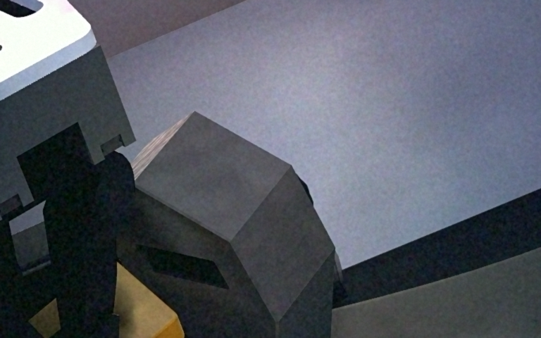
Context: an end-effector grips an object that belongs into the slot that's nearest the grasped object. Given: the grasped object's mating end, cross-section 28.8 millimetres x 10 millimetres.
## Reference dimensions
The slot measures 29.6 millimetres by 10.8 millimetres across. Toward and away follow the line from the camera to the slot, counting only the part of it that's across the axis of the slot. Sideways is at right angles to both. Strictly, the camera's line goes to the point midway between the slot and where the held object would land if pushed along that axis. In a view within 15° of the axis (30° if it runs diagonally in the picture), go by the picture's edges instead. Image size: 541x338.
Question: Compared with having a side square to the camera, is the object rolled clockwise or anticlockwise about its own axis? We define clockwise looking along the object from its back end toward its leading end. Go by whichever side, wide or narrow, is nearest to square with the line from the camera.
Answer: anticlockwise

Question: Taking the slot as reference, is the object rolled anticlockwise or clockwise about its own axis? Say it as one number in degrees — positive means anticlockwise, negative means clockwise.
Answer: -19

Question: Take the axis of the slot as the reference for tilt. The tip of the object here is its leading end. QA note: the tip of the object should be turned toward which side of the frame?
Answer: Left

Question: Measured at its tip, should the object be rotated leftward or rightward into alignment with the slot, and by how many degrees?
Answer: Leftward, 10°

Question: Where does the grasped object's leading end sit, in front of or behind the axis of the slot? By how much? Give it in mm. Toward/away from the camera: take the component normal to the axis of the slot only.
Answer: in front, 1.4 mm

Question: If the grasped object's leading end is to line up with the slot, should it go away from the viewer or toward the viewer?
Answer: away

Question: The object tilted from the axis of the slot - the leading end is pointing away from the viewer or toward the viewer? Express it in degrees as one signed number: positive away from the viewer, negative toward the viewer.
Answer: -10

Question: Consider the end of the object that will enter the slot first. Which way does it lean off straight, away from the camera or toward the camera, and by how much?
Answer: Toward the camera, 10°
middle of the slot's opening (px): [181, 266]
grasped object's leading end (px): [147, 294]
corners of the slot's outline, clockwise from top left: [133, 243], [213, 261], [230, 290], [151, 271]
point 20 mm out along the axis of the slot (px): [136, 321]
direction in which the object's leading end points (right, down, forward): [0.73, -0.61, 0.31]
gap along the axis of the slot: 12.9 mm
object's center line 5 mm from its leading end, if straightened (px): [136, 308]
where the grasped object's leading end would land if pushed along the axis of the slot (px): [176, 259]
